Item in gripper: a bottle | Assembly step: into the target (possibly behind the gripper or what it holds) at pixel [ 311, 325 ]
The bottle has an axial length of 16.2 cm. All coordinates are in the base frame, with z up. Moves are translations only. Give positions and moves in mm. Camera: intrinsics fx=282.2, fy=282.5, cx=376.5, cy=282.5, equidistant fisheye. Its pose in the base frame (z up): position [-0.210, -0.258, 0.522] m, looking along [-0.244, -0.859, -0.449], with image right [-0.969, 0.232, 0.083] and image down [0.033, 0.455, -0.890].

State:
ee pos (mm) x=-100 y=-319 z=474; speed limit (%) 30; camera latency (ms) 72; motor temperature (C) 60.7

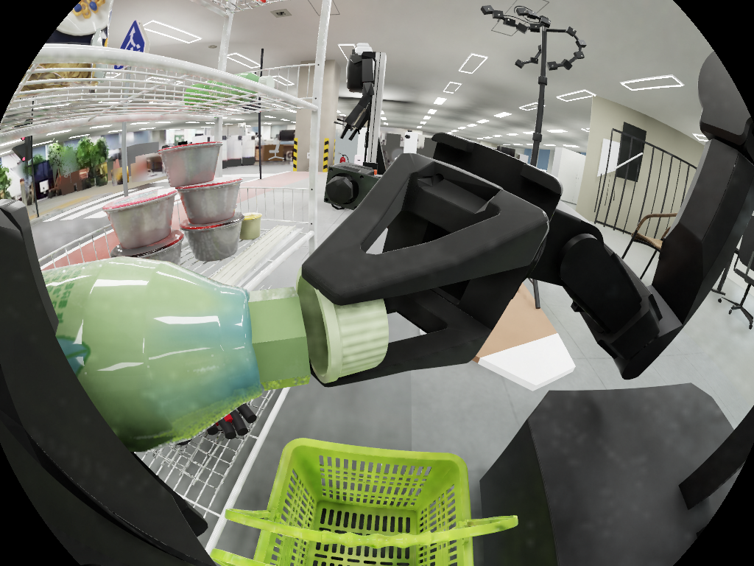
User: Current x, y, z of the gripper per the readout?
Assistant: x=-100 y=-319 z=474
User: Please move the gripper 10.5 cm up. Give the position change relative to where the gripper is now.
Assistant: x=0 y=0 z=105
